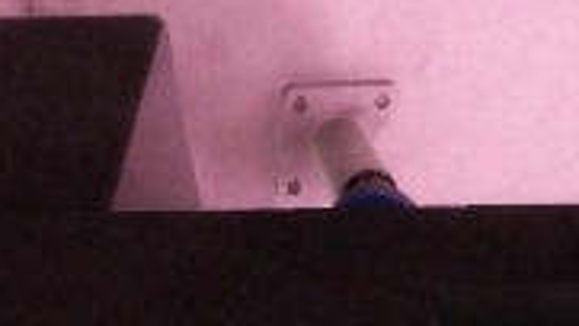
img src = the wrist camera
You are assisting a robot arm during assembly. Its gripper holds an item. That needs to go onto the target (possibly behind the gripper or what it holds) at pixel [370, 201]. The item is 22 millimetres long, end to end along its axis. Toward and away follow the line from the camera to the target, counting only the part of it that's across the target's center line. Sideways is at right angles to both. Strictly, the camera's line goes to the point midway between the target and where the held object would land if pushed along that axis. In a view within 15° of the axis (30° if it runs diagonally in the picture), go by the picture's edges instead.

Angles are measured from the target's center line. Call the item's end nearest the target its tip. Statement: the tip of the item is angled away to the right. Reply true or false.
true
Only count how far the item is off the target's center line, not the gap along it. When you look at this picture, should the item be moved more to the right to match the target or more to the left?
right
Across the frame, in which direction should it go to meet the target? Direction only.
right
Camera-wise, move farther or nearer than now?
Nearer
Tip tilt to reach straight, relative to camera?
15° toward the camera.
